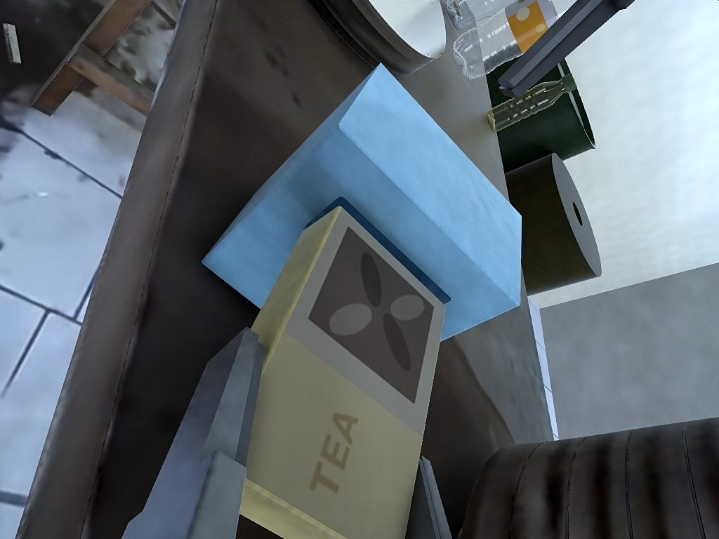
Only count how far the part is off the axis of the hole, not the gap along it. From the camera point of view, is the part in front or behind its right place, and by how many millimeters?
In front, 4.5 mm
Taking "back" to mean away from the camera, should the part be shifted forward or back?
back
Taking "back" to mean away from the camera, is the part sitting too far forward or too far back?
too far forward
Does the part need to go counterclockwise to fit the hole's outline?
Yes
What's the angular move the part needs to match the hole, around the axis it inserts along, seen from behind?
3.0 degrees counterclockwise
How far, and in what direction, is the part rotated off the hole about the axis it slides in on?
3.0 degrees clockwise
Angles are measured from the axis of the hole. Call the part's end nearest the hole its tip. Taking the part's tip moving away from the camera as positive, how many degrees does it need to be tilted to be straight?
3.6°
